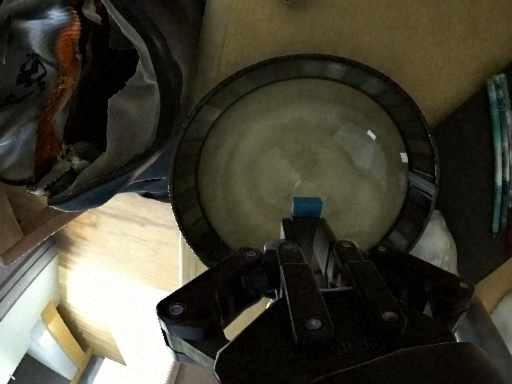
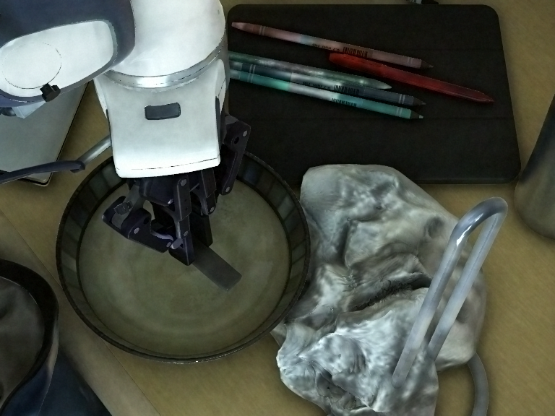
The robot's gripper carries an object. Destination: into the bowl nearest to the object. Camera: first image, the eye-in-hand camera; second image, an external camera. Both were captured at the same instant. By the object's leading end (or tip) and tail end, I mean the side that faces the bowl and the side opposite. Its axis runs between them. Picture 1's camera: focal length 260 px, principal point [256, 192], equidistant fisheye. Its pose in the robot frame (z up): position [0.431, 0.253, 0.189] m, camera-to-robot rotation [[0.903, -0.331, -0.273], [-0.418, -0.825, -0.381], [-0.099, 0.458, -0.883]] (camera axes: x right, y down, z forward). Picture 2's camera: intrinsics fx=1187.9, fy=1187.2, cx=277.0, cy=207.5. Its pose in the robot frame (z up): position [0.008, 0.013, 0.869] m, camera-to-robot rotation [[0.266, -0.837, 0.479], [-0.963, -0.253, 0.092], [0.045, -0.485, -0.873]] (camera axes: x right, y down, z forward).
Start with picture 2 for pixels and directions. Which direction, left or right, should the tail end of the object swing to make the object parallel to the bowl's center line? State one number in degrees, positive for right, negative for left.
-5
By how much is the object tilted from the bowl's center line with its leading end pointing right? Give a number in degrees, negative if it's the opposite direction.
-5
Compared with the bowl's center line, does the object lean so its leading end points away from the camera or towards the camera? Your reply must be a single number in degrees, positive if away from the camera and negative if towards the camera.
0
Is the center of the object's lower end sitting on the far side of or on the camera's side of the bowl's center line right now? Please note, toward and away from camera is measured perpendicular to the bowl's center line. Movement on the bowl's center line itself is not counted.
camera's side
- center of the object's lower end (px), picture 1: [300, 239]
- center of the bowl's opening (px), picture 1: [308, 208]
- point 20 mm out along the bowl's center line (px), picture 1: [310, 225]
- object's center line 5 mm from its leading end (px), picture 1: [301, 244]
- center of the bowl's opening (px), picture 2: [183, 243]
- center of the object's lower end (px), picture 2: [199, 257]
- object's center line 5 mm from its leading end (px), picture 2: [200, 254]
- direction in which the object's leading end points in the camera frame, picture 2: [-0.14, 0.49, 0.86]
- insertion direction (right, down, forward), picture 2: [-0.04, 0.49, 0.87]
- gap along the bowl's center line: 8 mm
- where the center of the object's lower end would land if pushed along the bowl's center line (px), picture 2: [200, 262]
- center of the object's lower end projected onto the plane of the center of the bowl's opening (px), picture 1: [300, 232]
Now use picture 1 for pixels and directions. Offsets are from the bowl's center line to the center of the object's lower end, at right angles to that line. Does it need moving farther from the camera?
No.
